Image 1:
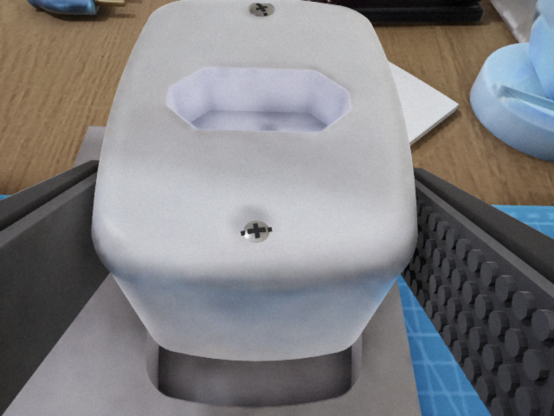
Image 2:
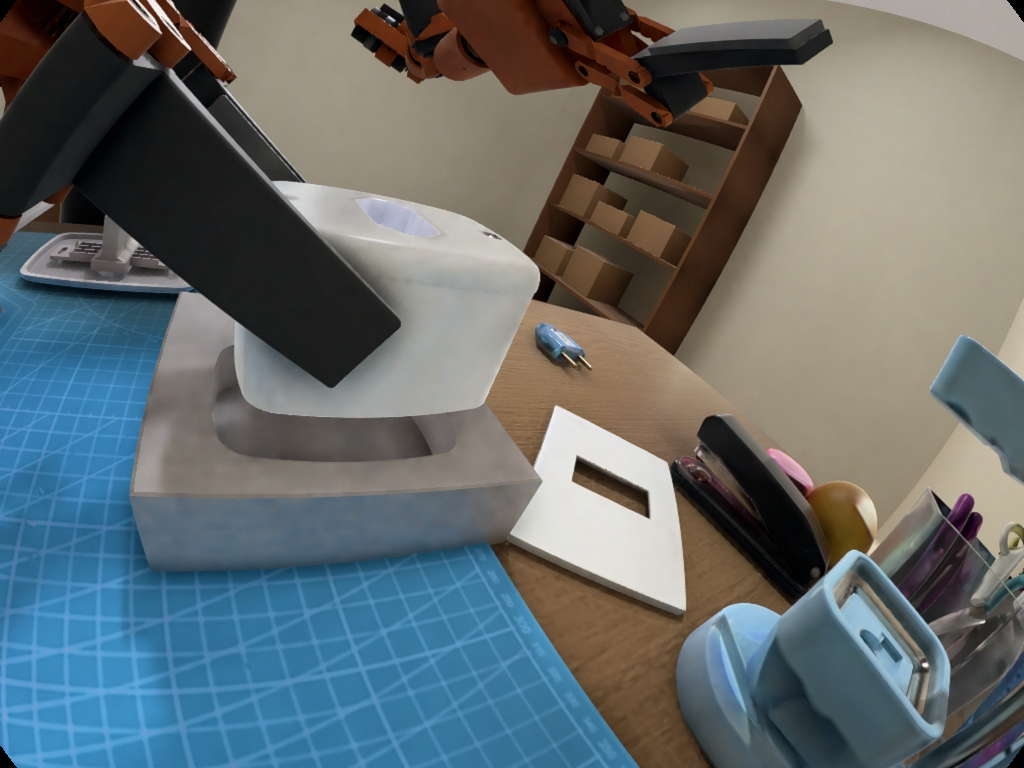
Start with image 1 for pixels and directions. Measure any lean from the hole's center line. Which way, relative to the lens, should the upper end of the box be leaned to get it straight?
Away from the lens

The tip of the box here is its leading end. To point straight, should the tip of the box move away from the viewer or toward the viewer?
toward

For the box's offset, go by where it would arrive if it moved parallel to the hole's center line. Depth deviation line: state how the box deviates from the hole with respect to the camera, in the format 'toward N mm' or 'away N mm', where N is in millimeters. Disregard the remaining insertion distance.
away 5 mm

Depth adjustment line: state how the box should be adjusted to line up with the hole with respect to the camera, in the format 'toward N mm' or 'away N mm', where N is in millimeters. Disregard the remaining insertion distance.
toward 5 mm

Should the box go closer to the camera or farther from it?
Closer
